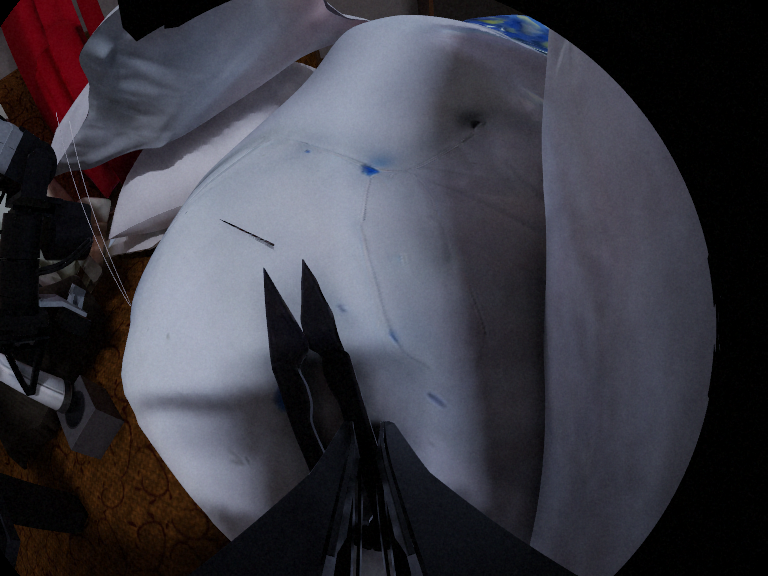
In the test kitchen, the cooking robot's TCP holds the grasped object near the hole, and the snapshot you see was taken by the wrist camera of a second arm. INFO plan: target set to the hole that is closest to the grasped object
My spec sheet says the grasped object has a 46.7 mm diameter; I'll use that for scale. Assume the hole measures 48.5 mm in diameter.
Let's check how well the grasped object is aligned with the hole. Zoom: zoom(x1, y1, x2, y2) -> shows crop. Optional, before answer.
zoom(20, 330, 120, 430)
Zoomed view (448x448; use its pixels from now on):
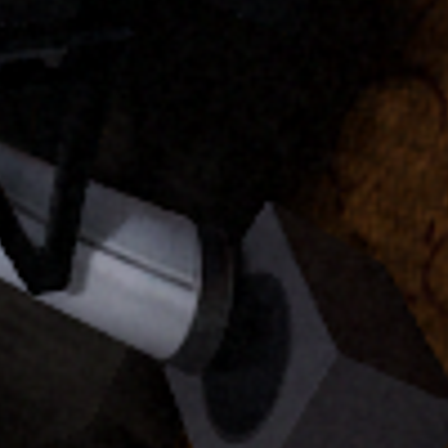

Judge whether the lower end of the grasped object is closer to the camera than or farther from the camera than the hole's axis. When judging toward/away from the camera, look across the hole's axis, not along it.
farther

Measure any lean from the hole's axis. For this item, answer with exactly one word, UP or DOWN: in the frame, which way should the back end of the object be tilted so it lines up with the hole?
UP

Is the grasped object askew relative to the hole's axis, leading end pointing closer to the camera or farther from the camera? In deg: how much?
3 degrees closer

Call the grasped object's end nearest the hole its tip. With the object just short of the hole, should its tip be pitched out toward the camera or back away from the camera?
Back away from the camera
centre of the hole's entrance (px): [245, 356]
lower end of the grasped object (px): [201, 300]
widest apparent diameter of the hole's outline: 161 px
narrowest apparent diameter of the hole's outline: 78 px
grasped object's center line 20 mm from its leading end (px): [149, 278]
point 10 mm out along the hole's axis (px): [220, 344]
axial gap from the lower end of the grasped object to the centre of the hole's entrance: 5 mm
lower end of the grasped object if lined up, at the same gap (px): [232, 350]
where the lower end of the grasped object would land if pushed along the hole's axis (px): [213, 306]
